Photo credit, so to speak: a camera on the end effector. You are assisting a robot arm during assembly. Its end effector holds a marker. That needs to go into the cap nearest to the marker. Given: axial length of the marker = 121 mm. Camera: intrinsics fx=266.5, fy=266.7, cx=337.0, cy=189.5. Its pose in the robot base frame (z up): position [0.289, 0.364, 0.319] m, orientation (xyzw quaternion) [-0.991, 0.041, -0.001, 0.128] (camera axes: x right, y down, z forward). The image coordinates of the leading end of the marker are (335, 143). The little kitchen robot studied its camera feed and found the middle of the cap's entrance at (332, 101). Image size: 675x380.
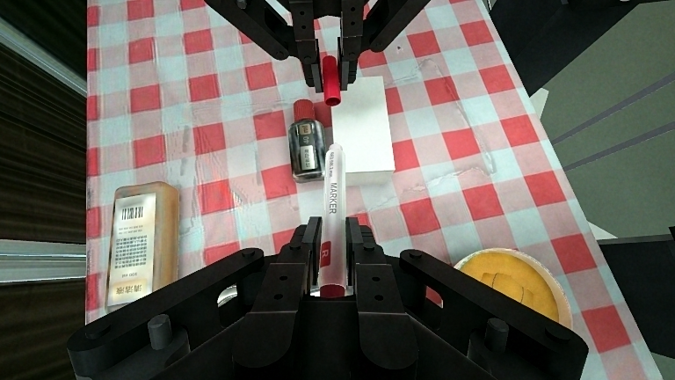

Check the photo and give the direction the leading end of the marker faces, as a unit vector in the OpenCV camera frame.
[0.01, -0.76, 0.65]

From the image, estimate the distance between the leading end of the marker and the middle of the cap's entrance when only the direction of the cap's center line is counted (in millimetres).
36.8 mm

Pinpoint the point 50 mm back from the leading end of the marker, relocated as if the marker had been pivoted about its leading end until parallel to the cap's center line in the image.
(341, 205)

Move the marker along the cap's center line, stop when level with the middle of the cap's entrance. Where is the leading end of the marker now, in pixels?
(332, 101)

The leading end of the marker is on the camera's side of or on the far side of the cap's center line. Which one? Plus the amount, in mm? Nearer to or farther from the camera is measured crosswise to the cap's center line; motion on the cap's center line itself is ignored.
camera's side, 0.1 mm

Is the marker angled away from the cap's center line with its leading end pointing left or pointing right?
right

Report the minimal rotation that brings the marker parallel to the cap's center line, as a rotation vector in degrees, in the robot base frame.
[26, 0, 5]

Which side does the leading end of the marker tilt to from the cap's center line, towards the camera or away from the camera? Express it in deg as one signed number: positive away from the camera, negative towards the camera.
+26.0

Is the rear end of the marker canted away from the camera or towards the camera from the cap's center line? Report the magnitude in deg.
towards, 26.0°

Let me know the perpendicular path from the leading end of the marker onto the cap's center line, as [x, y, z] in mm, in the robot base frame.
[0.5, 0.0, -0.1]

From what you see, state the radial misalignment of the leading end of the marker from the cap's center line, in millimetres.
0.5 mm
